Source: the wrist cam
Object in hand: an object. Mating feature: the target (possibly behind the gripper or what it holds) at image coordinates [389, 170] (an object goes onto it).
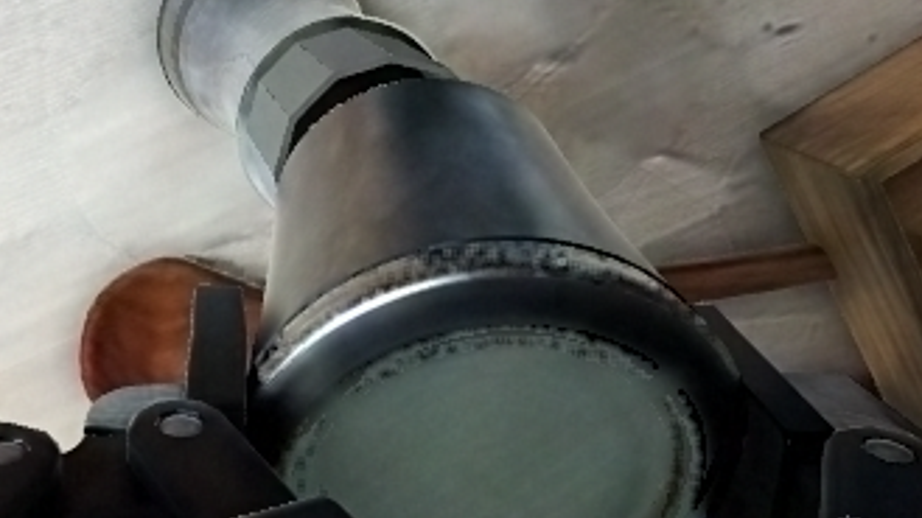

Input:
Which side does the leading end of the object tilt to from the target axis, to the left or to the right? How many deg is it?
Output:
right, 6°
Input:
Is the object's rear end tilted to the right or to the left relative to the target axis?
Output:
left
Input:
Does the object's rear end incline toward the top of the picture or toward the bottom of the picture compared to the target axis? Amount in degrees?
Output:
down, 18°
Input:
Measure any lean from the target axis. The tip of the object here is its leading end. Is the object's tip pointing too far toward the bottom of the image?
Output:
No
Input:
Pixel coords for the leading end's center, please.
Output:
[416, 200]
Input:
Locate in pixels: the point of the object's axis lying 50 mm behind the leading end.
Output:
[473, 417]
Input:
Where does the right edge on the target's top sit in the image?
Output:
[501, 167]
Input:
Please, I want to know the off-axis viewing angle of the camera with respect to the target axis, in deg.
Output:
22°
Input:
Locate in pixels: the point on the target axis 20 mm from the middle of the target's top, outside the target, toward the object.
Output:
[420, 201]
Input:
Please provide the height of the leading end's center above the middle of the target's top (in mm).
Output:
17 mm
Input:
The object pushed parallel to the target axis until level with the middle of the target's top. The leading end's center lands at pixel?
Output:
[389, 173]
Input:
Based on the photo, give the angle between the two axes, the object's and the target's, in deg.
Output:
19°
